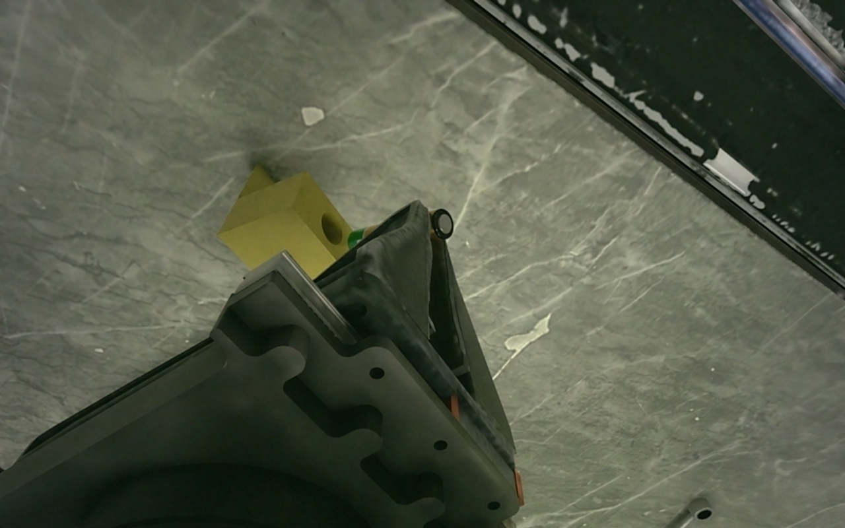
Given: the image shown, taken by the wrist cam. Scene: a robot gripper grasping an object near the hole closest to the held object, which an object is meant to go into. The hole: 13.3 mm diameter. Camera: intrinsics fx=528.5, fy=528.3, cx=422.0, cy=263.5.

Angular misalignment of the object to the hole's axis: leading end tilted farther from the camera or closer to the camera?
farther

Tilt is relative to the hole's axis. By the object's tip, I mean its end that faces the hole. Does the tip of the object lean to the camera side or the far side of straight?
It leans to the far side, by 19°.

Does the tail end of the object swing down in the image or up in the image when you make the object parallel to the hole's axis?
up

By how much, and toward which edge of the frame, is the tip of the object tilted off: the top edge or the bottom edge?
3° toward the top edge

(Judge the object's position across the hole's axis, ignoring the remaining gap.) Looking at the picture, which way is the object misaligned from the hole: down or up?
Down

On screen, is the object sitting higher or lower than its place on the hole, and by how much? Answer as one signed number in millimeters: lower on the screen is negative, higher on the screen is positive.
-8.3 mm
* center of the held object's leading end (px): (355, 243)
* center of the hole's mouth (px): (332, 228)
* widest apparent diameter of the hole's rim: 35 px
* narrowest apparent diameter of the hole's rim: 18 px
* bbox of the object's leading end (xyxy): [344, 230, 365, 257]
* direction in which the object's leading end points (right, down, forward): [-0.74, 0.12, 0.66]
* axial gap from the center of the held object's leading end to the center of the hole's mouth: 7.7 mm
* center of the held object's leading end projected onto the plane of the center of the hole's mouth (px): (338, 249)
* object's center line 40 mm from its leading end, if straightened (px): (450, 212)
